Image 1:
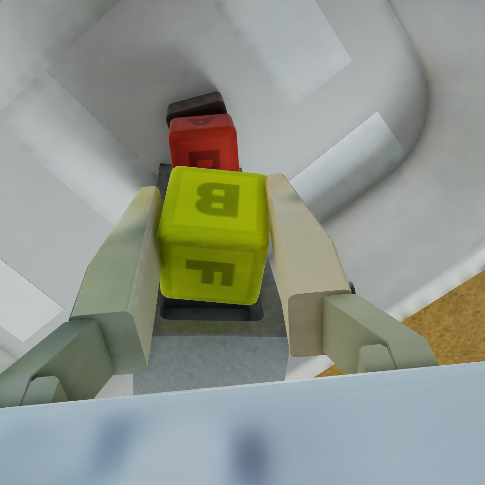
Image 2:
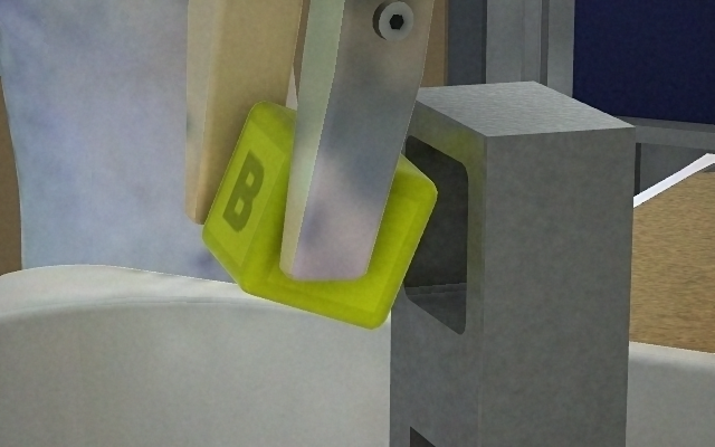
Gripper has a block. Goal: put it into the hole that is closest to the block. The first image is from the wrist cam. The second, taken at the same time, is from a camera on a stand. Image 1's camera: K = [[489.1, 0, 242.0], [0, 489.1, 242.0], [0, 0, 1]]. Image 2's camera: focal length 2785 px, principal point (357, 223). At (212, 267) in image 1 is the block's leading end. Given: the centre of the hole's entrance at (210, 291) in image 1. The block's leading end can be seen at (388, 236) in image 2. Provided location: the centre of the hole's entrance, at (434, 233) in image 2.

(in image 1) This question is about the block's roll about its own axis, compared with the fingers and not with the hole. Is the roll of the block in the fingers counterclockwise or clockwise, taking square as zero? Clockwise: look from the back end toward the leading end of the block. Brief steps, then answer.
Across its leading end, its midline runs from (168, 263) to (256, 271)
Square in the fingers, that would run from (167, 267) to (256, 267)
So it's rolled about 6° clockwise
Final answer: clockwise
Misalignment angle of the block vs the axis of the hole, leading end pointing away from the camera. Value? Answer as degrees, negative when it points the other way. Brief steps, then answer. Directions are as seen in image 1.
If it were straight, the block would be seen about 60° from end-on
It's seen about 39° from end-on
Its back end leans 60 - 39 = 21° toward the camera, so its leading end points away from the camera
Final answer: 21
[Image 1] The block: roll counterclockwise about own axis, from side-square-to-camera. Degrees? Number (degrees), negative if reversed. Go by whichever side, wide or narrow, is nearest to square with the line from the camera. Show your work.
Across its leading end, its midline runs from (168, 263) to (256, 271)
Square to the camera, that would run from (168, 264) to (256, 270)
So it's rolled about 2° clockwise
Final answer: -2
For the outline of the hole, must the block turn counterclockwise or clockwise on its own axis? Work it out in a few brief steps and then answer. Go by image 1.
Across its leading end, its midline runs from (168, 263) to (256, 271)
Matched to the hole, that would run from (167, 267) to (256, 267)
So it's rolled about 6° clockwise
Final answer: counterclockwise
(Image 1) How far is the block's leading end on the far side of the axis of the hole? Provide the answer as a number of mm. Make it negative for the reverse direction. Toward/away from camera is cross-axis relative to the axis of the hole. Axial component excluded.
-0.1
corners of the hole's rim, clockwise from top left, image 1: (163, 265), (252, 268), (265, 321), (159, 319)
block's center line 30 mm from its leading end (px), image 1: (216, 209)
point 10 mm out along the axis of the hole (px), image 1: (212, 268)
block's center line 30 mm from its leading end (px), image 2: (263, 197)
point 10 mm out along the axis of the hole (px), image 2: (391, 236)
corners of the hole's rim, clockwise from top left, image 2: (405, 131), (468, 166), (465, 339), (403, 295)
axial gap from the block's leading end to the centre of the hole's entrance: 10.6 mm
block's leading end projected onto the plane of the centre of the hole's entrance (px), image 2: (434, 232)
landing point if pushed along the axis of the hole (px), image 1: (210, 291)
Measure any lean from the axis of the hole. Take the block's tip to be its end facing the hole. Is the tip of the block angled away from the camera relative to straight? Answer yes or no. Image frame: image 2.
yes
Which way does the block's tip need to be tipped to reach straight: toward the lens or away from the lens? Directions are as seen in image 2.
Toward the lens, by 7°.
